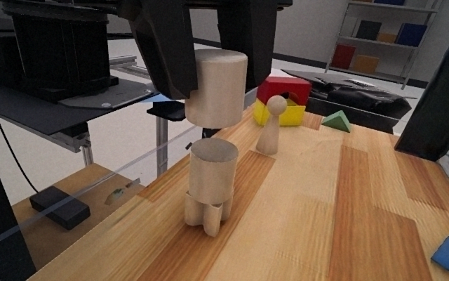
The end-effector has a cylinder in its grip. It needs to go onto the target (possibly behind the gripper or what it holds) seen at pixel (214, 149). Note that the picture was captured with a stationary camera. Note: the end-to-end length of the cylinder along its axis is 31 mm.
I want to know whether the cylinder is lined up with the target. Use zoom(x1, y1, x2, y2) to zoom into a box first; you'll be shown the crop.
zoom(120, 10, 320, 210)
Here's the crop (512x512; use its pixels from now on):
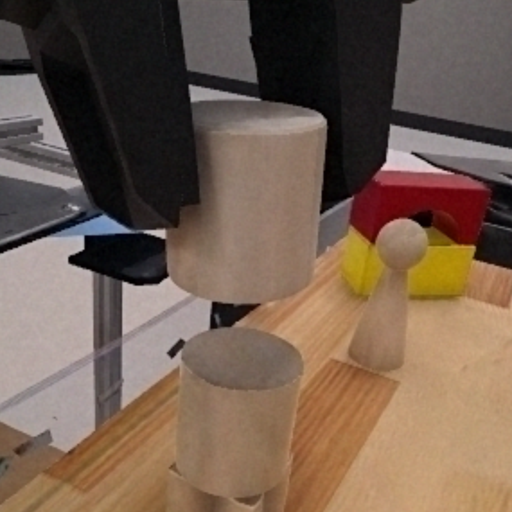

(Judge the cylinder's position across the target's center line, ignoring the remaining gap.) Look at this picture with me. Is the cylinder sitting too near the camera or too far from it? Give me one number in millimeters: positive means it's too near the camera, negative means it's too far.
+10.0 mm

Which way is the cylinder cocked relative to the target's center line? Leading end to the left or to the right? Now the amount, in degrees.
4.3° right

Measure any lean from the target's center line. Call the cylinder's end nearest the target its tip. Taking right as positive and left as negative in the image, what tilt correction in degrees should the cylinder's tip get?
-4.3°

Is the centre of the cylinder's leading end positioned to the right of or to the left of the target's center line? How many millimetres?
2.4 mm left

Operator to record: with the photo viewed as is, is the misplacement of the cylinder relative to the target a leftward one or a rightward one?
Leftward
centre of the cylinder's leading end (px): [241, 273]
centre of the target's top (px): [243, 356]
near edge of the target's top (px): [239, 390]
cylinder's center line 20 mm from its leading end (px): [243, 173]
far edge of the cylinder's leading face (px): [244, 246]
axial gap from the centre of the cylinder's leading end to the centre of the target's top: 24.7 mm
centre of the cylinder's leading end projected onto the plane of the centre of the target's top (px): [229, 378]
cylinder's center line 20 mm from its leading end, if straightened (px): [251, 173]
